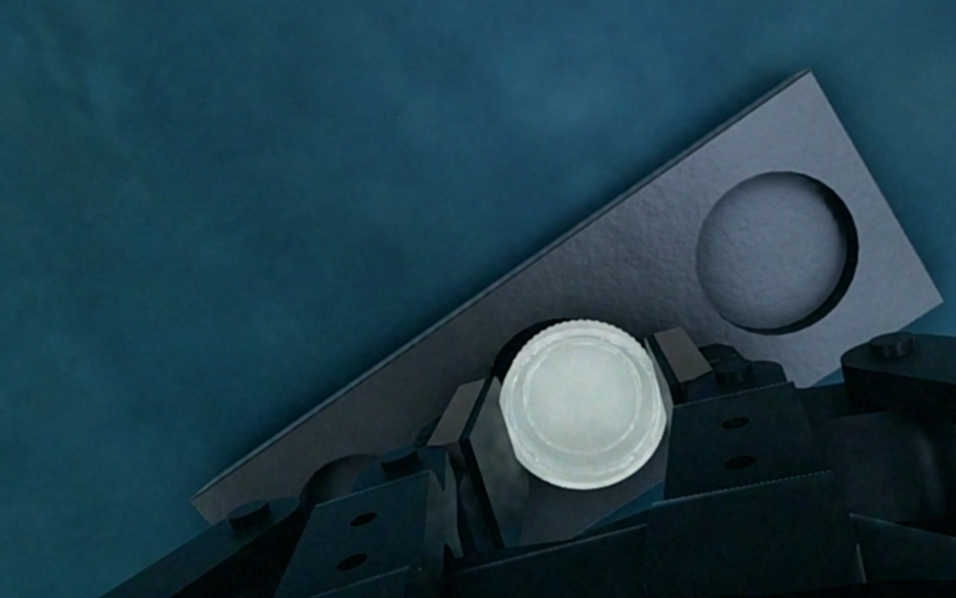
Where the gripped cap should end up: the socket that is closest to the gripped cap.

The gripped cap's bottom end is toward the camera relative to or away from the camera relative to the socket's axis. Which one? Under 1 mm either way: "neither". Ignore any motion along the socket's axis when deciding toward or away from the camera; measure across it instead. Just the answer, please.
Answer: neither
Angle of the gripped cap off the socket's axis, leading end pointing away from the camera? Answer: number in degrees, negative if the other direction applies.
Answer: 0
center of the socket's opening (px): [565, 395]
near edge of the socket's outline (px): [565, 318]
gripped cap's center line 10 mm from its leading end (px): [583, 409]
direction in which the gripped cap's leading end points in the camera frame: [-0.01, -0.24, 0.97]
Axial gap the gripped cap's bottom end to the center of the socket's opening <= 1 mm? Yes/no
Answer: yes
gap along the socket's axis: 1 mm
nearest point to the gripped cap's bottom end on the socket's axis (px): [565, 396]
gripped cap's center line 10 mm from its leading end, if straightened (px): [583, 409]
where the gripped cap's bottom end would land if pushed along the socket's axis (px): [582, 392]
